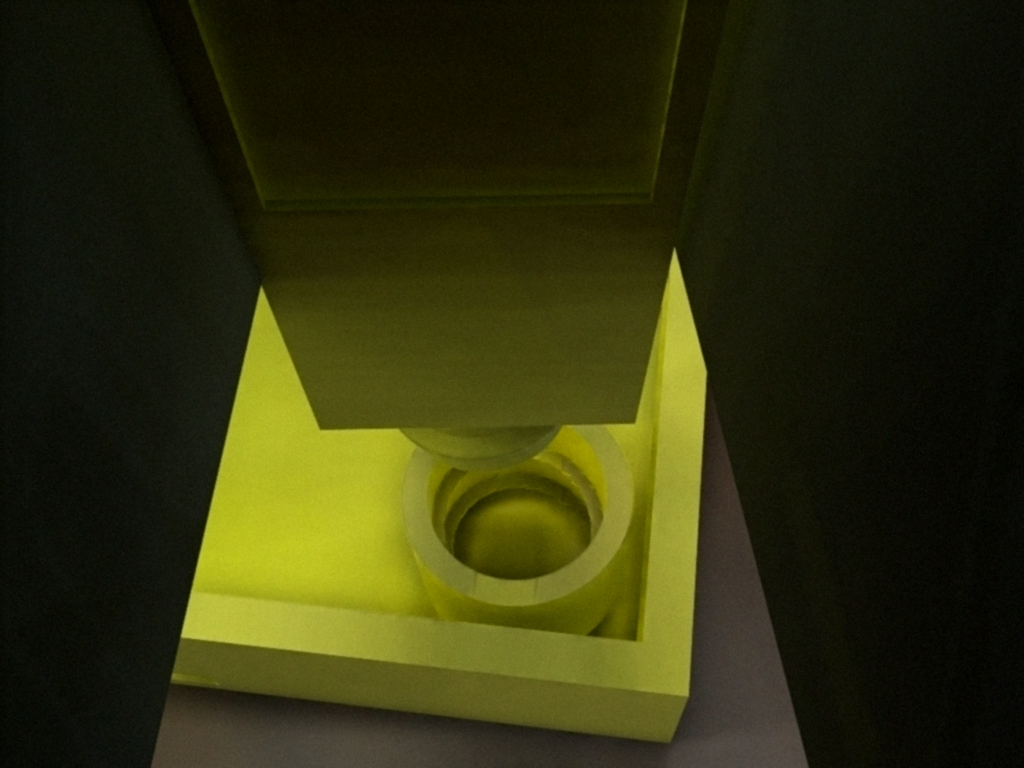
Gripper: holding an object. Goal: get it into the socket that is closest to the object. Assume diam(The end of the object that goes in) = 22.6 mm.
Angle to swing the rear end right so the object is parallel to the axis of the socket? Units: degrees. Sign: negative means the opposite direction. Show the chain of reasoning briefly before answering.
Bottom at (485, 394)
50 mm back along its center line: (467, 135)
If it were straight, that would be at (447, 112)
The difference has a component of 17.5 px right
At about 12.35 px/mm, that's 17.5 / 12.35 = 1.4 mm
Its rear end leans asin(1.4 / 50) = 2° that way, so its bottom points left
Answer: -2
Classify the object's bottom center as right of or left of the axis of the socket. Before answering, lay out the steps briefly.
Bottom at (485, 394), socket at (516, 493)
Gap along the axis ≈ 25.3 mm
Pushed straight in, it lands at (497, 478)
Its miss has a component of 17.4 px left
Scale that way ≈ 7.24 px/mm
Offset = 17.4 / 7.24 = 2.4 mm
Answer: left
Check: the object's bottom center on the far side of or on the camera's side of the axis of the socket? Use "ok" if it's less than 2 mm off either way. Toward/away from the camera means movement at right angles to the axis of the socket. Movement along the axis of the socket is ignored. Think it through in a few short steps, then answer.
Bottom at (485, 394), socket at (516, 493)
Gap along the axis ≈ 25.3 mm
Pushed straight in, it lands at (497, 478)
Its miss has a component of 17.1 px away from the camera
Scale that way ≈ 6.68 px/mm
Offset = 17.1 / 6.68 = 2.6 mm
Answer: far side
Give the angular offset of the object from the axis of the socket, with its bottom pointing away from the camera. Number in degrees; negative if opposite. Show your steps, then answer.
If it were straight, the object would be seen about 28° from end-on
It's seen about 25° from end-on
Its rear end leans 28 - 25 = 3° towards the camera, so its bottom points away from the camera
Answer: 3
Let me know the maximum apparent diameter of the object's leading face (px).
173 px
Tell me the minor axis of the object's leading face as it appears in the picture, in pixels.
155 px
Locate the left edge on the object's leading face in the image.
(399, 403)
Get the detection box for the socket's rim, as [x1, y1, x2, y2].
[426, 412, 606, 580]
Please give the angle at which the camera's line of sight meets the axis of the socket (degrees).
23°
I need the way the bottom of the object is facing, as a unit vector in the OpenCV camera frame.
[0.01, 0.43, 0.90]
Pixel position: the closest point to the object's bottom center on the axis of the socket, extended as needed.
(508, 411)
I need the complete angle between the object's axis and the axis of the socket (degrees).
3°
